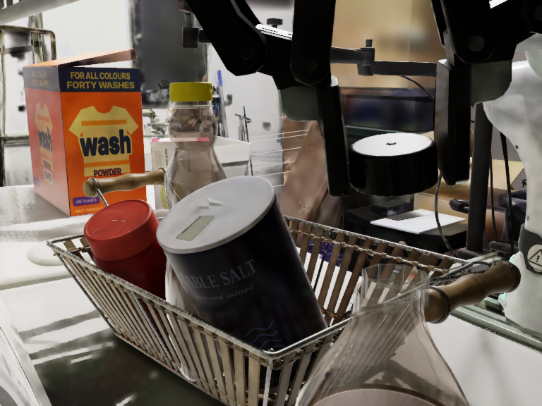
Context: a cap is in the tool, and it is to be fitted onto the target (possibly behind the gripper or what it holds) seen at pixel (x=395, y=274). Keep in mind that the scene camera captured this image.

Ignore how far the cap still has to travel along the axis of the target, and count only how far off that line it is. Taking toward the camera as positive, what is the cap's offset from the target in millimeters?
2.4 mm
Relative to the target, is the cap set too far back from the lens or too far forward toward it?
Too far forward toward the lens, 2.4 mm.
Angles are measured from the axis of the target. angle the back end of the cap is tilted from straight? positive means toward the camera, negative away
+10.3°
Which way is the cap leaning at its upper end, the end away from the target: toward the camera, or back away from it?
Toward the camera
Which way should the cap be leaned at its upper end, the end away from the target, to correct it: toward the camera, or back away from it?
Back away from it
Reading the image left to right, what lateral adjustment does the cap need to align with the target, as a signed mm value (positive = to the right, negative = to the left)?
+2.3 mm
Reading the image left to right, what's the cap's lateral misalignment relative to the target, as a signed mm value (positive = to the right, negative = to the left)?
-2.3 mm
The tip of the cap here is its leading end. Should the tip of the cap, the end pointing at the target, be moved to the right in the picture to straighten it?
No
